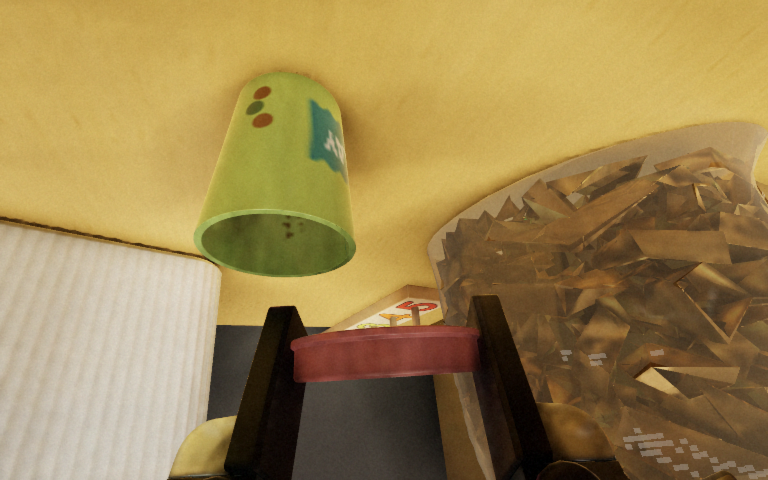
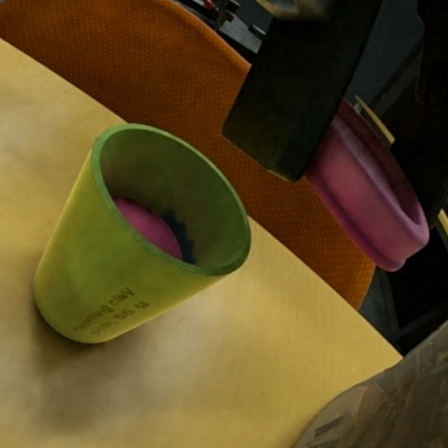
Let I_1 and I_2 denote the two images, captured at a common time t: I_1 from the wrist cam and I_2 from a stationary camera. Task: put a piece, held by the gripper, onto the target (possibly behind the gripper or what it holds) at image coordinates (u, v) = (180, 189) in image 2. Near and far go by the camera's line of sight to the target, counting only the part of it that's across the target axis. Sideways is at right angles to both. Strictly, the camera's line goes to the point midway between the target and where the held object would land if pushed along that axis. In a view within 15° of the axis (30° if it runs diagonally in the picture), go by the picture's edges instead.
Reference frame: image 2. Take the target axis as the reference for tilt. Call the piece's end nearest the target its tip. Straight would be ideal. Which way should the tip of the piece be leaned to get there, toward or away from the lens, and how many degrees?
Toward the lens, 4°

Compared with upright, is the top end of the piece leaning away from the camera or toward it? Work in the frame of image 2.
toward

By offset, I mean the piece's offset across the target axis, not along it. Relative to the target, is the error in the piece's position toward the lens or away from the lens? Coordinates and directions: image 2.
Away from the lens

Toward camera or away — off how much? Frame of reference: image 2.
16.2 mm away from the camera.

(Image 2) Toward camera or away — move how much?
16.2 mm toward the camera.

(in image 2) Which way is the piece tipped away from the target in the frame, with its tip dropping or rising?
rising

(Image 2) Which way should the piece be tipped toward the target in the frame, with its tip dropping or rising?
dropping

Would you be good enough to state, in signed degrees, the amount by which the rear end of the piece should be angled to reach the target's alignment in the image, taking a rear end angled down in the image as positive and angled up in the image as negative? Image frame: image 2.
-3°

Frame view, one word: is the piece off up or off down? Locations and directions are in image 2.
down
